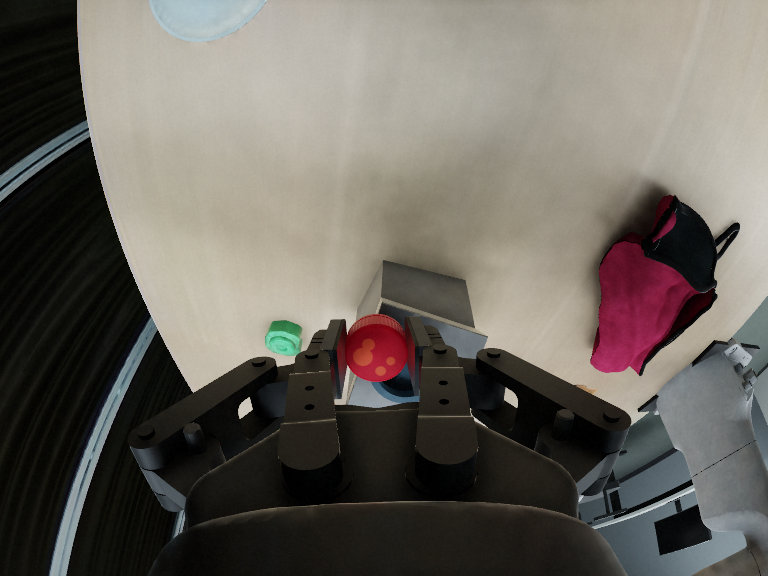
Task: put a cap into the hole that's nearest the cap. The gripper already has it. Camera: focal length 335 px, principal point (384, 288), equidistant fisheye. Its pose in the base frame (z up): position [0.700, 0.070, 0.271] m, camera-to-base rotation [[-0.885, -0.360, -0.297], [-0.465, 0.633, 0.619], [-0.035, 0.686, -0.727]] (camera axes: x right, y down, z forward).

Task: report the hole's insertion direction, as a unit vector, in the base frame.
[-0.25, 0.59, -0.77]

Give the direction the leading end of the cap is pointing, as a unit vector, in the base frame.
[-0.18, 0.49, -0.85]

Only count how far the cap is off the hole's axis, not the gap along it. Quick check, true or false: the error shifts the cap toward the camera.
True

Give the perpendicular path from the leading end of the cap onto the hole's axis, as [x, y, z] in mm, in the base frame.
[-19.7, 3.2, 8.8]

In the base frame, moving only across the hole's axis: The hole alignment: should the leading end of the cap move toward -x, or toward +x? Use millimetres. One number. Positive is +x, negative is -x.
-19.7

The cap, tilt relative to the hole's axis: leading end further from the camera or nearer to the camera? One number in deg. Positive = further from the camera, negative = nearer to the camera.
-9

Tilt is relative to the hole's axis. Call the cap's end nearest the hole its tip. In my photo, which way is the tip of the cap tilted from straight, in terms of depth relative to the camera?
Toward the camera

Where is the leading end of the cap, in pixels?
(376, 342)

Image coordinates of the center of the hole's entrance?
(406, 368)

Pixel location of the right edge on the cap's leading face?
(405, 336)

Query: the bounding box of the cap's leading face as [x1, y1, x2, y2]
[346, 313, 406, 368]

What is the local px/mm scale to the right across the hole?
1.9

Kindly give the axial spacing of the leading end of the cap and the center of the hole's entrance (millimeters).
4.9

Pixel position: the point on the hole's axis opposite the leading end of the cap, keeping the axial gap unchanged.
(407, 371)

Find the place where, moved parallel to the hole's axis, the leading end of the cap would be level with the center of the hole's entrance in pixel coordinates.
(376, 340)

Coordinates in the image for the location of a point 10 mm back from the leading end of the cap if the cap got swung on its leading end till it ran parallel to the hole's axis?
(376, 347)
